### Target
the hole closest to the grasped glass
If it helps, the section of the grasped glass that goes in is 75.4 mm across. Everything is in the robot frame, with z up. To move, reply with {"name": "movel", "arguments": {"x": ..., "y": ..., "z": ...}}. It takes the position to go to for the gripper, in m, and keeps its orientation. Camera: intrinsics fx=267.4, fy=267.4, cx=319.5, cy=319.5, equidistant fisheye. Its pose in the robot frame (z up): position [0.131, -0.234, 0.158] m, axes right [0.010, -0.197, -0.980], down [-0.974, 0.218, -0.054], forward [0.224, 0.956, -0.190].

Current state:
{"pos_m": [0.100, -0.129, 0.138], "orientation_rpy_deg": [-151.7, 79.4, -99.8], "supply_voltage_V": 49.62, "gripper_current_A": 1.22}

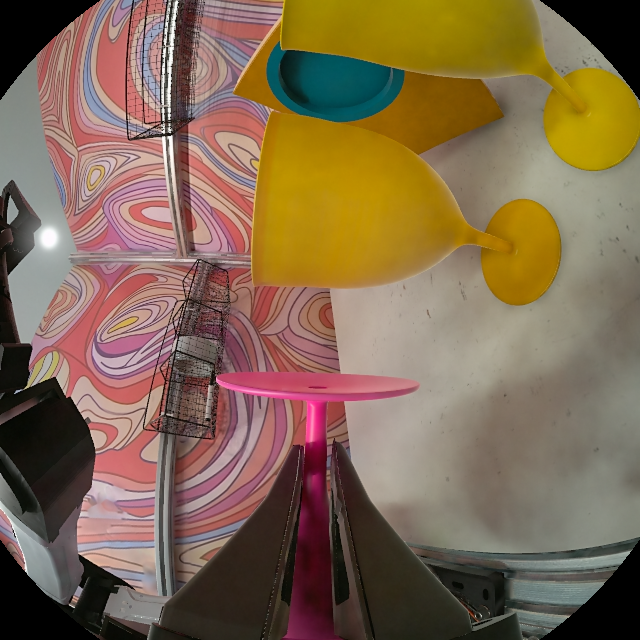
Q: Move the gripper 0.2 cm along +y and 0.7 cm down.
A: {"name": "movel", "arguments": {"x": 0.100, "y": -0.127, "z": 0.131}}

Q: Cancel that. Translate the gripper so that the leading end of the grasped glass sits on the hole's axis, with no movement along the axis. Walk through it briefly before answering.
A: Now at [0.100, -0.129, 0.138]
Move by [0.001, 0.006, -0.006]
x: 0.100 + 0.001 = 0.101
y: -0.129 + 0.006 = -0.123
z: 0.138 - 0.006 = 0.132
Final answer: {"name": "movel", "arguments": {"x": 0.101, "y": -0.123, "z": 0.132}}
